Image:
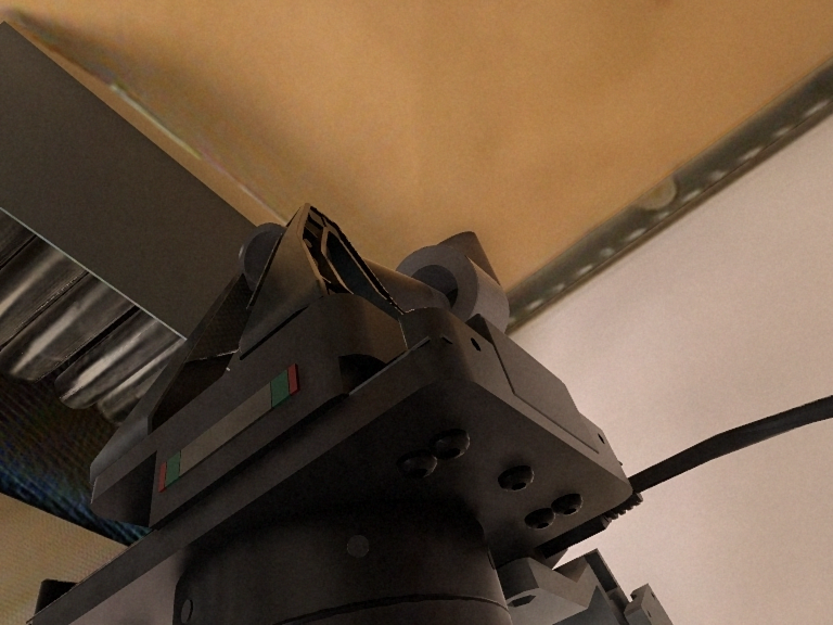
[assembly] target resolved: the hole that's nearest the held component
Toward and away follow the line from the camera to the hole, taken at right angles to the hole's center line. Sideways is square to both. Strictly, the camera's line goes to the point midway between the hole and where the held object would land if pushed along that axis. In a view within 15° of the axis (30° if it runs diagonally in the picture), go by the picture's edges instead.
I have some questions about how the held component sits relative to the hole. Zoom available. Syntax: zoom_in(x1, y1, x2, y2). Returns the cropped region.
zoom_in(340, 200, 520, 380)
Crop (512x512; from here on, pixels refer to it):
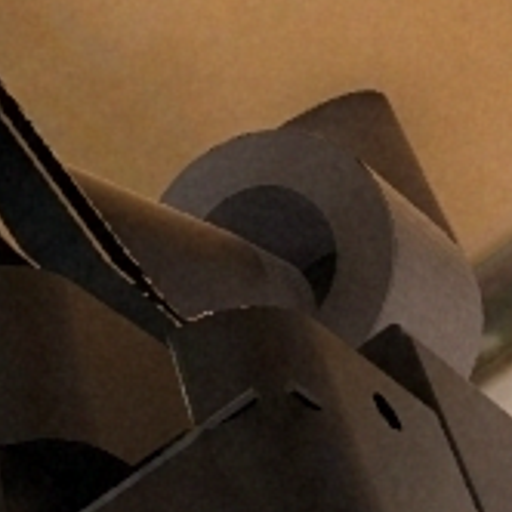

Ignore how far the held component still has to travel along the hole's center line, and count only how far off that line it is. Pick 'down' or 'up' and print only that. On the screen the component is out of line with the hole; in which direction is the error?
down

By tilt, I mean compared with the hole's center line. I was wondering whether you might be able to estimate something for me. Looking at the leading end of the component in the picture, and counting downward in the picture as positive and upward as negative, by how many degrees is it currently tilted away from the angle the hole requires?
-5°

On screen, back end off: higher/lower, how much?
Lower, 5°

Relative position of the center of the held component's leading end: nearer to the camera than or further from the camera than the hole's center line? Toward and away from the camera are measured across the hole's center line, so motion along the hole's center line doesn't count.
Nearer

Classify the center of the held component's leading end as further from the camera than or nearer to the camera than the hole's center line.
Nearer
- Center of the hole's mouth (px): [258, 265]
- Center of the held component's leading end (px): [257, 320]
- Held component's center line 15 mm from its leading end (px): [207, 304]
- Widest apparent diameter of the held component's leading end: 132 px
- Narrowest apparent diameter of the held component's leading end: 115 px
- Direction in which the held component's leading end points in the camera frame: [0.48, 0.15, 0.86]
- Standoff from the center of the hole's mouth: 2 mm
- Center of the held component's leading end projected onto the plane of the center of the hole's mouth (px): [262, 323]
